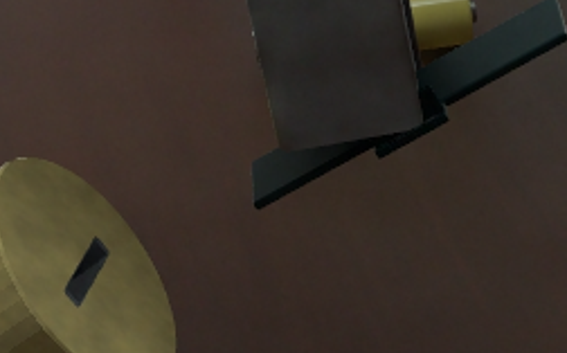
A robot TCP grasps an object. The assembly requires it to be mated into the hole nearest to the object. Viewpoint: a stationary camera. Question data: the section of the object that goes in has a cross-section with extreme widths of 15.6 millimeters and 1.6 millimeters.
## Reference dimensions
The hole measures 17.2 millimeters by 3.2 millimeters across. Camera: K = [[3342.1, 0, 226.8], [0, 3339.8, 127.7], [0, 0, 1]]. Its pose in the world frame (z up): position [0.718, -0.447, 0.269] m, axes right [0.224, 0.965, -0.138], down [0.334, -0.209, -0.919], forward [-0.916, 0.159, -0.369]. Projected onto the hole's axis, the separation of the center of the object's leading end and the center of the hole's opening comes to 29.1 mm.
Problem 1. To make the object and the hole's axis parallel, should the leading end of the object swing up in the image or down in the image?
down
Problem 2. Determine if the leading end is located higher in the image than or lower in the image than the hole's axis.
lower
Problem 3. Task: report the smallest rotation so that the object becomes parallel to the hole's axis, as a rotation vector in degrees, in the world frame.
[10, 2, -10]
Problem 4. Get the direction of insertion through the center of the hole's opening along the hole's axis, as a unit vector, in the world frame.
[-0.38, -0.76, -0.53]
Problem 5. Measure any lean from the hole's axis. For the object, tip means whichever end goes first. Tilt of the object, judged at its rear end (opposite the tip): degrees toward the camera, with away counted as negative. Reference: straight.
-14°
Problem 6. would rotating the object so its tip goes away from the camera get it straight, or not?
yes
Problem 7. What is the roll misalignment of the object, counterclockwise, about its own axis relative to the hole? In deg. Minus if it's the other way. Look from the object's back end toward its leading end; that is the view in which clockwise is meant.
7
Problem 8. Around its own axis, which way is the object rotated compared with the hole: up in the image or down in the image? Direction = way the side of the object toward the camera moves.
down
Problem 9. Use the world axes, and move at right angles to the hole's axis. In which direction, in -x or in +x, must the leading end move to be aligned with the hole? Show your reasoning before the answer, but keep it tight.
Move down in the image ≈ -3.6 mm, along [0.42, 0.37, -0.83]
Move away from the camera ≈ -5.2 mm, along [-0.83, 0.53, -0.18]
x: -3.6 × 0.42 + -5.2 × -0.83 = 2.8 mm
=> +x
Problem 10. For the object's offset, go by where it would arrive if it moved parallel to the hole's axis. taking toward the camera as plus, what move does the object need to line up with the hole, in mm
+5.2 mm
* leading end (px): (253,186)
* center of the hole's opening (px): (87,271)
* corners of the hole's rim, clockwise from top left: (94,239), (107,254), (79,304), (66,288)
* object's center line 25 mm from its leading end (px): (396,108)
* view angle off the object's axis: 79°
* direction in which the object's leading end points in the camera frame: [-0.86, 0.48, 0.19]
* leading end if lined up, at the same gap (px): (228,175)
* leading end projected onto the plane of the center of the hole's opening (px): (113,281)
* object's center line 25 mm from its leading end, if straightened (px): (379,101)
